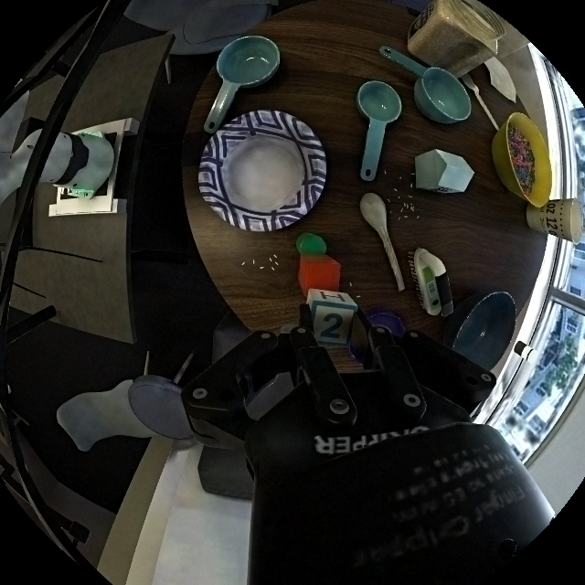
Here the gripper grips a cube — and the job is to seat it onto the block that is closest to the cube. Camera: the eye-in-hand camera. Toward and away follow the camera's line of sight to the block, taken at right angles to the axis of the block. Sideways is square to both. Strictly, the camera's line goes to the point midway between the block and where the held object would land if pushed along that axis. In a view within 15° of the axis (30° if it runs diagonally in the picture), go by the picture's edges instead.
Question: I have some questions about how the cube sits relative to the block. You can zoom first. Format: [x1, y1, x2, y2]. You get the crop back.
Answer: [260, 240, 390, 370]
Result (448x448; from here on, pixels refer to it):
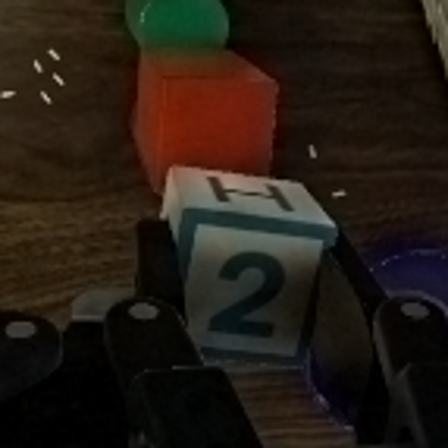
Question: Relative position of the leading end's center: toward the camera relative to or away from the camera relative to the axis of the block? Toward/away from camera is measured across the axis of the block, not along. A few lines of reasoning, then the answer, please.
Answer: Leading end at (224, 238), block at (216, 137)
Gap along the axis ≈ 26.1 mm
Pushed straight on, it lands at (205, 201)
Its miss has a component of 48.7 px away from the camera
Scale that way ≈ 3.78 px/mm
Offset = 48.7 / 3.78 = 12.9 mm
Final answer: Away
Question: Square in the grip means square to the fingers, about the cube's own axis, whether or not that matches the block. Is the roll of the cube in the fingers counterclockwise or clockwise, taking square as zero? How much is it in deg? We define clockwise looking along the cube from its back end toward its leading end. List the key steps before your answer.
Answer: Across its leading end, its midline runs from (157, 229) to (289, 246)
Square in the fingers, that would run from (156, 236) to (290, 239)
So it's rolled about 6° clockwise
Final answer: Clockwise, 6 degrees
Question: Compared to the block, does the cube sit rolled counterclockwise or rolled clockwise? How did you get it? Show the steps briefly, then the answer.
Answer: Across its leading end, its midline runs from (157, 229) to (289, 246)
Matched to the block, that would run from (156, 235) to (290, 240)
So it's rolled about 6° clockwise
Final answer: Clockwise
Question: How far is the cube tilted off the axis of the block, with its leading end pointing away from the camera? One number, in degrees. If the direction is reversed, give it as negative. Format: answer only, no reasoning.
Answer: 2
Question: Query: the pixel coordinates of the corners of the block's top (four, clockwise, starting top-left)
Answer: (161, 75), (279, 81), (268, 196), (153, 193)
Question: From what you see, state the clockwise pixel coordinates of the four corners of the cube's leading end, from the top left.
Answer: (168, 163), (303, 182), (275, 307), (146, 292)
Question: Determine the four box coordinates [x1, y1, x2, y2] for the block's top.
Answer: [153, 75, 279, 196]
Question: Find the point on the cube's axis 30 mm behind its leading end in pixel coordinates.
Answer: (247, 292)
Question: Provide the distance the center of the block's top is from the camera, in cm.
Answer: 20.4 cm
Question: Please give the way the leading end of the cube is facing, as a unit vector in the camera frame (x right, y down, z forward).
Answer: [-0.02, -0.28, 0.96]
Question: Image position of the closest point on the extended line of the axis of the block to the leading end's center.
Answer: (237, 166)
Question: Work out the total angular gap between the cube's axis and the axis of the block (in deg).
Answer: 2 degrees
